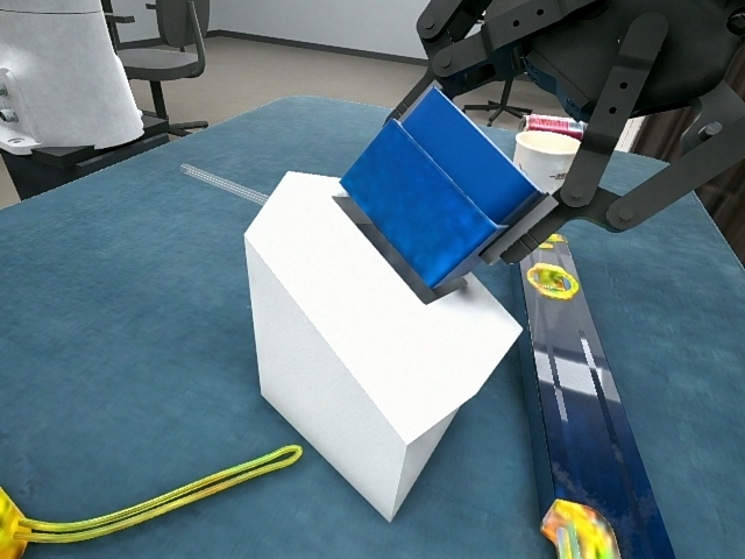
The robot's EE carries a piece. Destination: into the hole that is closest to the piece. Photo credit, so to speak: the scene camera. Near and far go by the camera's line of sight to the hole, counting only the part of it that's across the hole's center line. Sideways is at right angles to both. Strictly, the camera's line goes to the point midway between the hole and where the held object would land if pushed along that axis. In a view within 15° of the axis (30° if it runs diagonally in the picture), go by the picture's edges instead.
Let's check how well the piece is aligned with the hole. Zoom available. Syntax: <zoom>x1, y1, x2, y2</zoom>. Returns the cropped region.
<zoom>290, 130, 530, 370</zoom>
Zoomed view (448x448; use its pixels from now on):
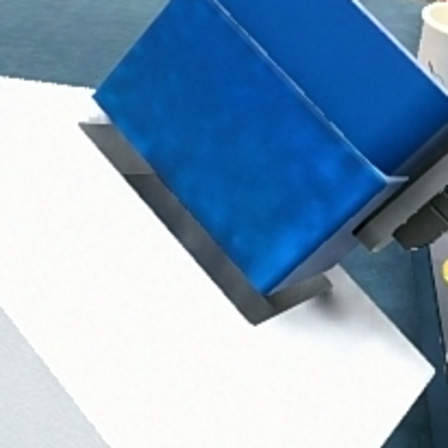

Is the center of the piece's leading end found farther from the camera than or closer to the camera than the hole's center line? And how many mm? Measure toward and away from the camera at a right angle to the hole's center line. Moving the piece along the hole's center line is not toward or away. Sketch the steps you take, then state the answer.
Leading end at [223, 190], hole at [217, 212]
Gap along the axis ≈ 4.3 mm
Pushed straight in, it lands at [212, 201]
Its miss has a component of 4.3 px farther from the camera
Scale that way ≈ 1.28 px/mm
Offset = 4.3 / 1.28 = 3.4 mm
So: 3.4 mm farther

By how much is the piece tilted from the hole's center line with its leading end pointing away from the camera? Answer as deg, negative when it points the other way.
-2

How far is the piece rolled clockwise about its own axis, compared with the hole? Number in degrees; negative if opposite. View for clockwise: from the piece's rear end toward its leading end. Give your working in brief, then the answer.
Across its leading end, its midline runs from [147, 104] to [303, 280]
Matched to the hole, that would run from [148, 105] to [302, 280]
So it's rolled about 1° counterclockwise
So: -1

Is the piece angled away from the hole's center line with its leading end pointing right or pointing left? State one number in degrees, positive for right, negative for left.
-1
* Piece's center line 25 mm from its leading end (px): [291, 119]
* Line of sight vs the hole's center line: 71 degrees
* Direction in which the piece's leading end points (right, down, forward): [-0.65, 0.65, 0.40]
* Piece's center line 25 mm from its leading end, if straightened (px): [289, 118]
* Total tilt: 3 degrees
